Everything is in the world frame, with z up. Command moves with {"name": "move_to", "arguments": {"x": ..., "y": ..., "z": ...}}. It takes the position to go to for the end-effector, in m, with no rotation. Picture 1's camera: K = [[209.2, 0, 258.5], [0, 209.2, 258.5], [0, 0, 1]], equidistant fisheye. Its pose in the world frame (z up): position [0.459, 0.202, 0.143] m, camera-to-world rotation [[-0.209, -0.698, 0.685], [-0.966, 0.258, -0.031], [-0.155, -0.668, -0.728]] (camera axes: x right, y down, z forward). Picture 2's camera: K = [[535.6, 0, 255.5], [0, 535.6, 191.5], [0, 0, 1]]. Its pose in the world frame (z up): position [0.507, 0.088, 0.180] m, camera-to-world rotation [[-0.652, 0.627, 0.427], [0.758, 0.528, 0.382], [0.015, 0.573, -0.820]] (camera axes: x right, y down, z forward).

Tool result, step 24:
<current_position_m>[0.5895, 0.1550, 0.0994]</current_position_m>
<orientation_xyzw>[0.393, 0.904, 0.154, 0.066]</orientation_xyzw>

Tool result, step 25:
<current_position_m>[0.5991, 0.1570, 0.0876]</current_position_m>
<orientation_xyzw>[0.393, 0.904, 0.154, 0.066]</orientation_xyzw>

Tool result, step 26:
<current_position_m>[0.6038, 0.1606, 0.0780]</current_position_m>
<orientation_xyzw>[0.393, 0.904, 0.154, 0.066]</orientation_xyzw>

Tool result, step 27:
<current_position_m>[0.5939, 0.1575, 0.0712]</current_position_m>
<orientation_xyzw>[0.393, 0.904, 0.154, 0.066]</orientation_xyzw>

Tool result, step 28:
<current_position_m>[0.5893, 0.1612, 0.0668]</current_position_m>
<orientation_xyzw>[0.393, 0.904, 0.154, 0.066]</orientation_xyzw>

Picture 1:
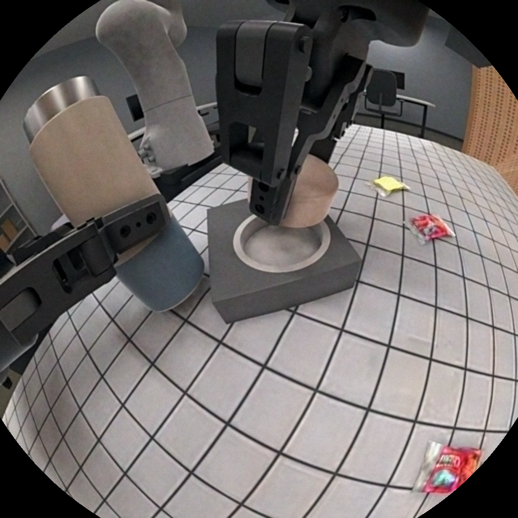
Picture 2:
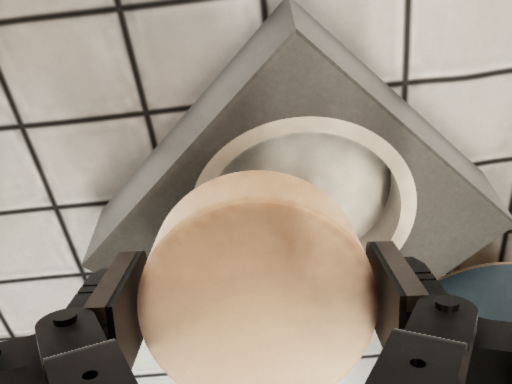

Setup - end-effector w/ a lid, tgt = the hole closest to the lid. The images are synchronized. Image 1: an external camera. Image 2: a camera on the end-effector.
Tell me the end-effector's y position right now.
0.1612 m
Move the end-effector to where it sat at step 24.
{"name": "move_to", "arguments": {"x": 0.5895, "y": 0.1550, "z": 0.0994}}
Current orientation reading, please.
[0.393, 0.904, 0.154, 0.066]
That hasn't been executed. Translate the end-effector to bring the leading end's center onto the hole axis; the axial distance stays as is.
{"name": "move_to", "arguments": {"x": 0.5783, "y": 0.1731, "z": 0.0668}}
